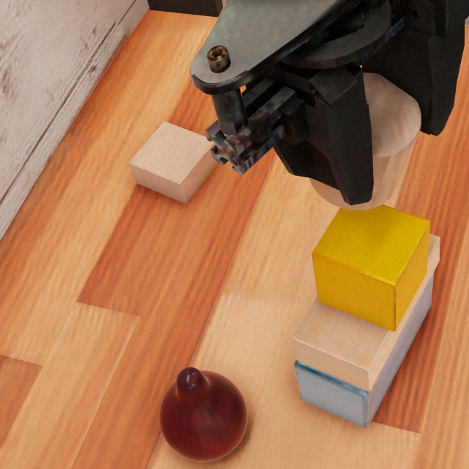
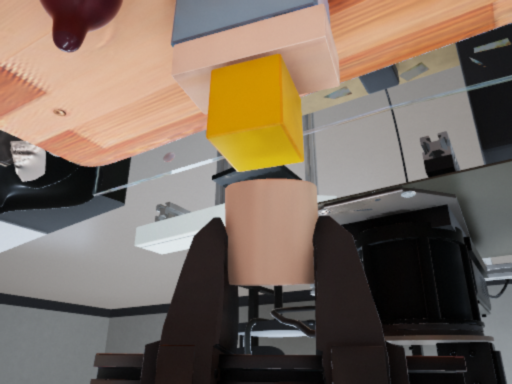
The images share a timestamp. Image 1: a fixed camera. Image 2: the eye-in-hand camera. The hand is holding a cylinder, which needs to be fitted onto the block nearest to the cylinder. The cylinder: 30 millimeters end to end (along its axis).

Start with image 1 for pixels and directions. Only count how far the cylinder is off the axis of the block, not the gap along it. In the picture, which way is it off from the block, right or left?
left
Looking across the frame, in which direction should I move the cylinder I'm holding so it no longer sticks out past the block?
To the right.
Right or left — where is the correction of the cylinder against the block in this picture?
Right
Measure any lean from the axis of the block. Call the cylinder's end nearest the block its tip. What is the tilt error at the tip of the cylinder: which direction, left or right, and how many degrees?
Left, 10°
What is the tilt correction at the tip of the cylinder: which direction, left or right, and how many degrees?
Right, 10°
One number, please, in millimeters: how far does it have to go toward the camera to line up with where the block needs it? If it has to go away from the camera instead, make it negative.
+11.3 mm
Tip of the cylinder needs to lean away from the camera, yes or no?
No
